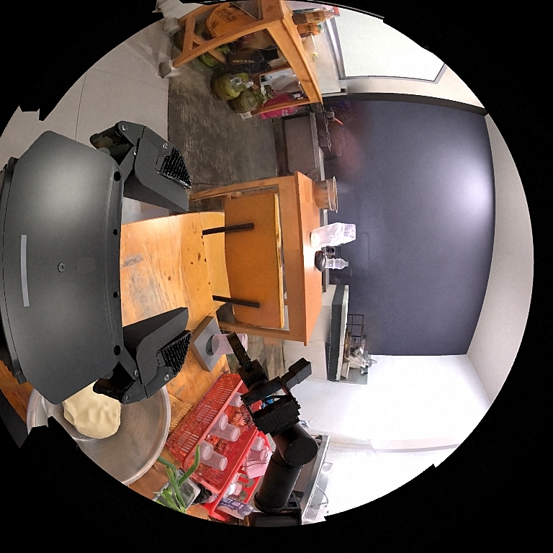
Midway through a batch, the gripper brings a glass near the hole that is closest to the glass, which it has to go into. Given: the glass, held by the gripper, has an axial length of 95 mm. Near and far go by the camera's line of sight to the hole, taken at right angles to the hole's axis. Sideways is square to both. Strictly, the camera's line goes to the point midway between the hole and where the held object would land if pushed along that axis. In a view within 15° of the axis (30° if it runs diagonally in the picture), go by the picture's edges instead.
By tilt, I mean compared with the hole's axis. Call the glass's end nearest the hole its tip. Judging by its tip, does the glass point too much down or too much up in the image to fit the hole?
down
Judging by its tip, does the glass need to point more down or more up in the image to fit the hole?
up
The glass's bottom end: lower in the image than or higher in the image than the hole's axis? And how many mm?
Can't tell exactly from this view: probably between 9.0 mm higher and 4.0 mm lower. A closer look or another angle would help.
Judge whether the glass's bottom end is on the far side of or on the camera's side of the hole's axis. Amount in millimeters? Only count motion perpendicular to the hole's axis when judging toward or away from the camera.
Can't tell exactly from this view: somewhere between 11.0 mm to the camera's side and 11.0 mm to the far side. A closer look or another angle would help.
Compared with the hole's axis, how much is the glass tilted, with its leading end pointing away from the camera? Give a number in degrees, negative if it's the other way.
-11.4
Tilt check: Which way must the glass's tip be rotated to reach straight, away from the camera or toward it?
The tip must be rotated 11.4° away from the camera.
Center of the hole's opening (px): [212, 345]
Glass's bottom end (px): [215, 344]
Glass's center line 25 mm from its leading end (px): [223, 344]
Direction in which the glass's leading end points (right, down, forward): [-0.99, 0.14, 0.07]
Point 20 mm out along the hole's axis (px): [218, 346]
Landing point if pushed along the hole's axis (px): [212, 343]
